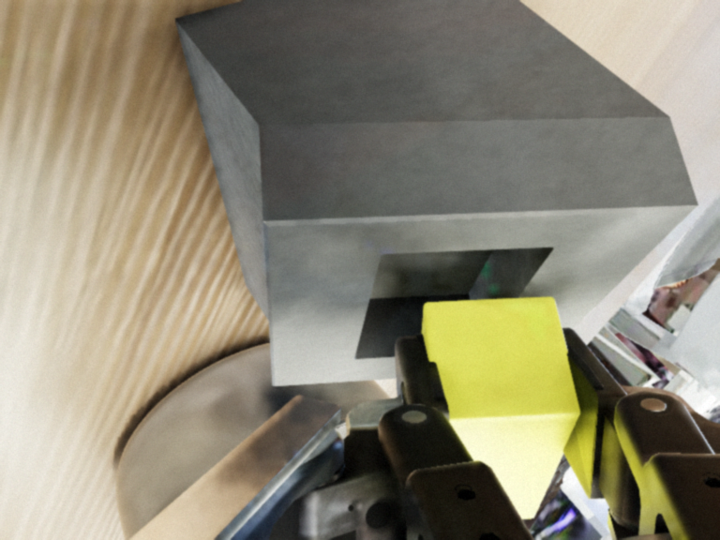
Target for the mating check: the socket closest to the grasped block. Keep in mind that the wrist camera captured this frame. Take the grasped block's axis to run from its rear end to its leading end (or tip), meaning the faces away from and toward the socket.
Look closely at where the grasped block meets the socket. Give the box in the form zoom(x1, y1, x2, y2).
zoom(300, 160, 670, 530)
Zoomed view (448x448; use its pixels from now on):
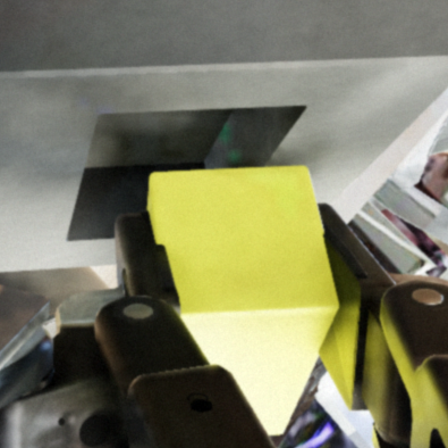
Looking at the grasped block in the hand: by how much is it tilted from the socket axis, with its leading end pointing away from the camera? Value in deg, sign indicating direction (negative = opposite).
14
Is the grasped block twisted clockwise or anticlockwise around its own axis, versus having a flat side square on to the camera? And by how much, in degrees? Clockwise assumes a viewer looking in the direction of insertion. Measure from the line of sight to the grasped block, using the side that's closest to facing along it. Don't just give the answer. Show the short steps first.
Across its leading end, its midline runs from (142, 254) to (282, 247)
Square to the camera, that would run from (143, 260) to (283, 240)
So it's rolled about 10° clockwise
Final answer: 10° clockwise
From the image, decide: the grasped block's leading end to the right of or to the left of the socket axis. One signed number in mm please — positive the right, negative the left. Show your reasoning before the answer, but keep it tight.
Leading end at (212, 250), socket at (167, 183)
Gap along the axis ≈ 8.8 mm
Pushed straight in, it lands at (206, 210)
Its miss has a component of 34.0 px to the right
Scale that way ≈ 4.94 px/mm
Offset = 34.0 / 4.94 = 6.9 mm
Final answer: 6.9
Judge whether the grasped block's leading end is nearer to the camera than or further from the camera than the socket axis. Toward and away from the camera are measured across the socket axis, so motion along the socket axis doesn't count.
further
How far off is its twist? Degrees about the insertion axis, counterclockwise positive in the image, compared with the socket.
+6
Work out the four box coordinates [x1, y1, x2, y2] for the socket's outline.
[64, 104, 308, 241]
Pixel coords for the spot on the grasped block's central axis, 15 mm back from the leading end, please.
(223, 316)
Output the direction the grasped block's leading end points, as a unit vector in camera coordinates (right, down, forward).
[-0.04, -0.78, 0.62]
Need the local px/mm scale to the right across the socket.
5.2
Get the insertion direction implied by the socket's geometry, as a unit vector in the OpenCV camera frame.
[-0.09, -0.91, 0.41]
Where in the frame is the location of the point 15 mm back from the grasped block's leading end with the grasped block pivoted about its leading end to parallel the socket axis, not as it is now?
(224, 322)
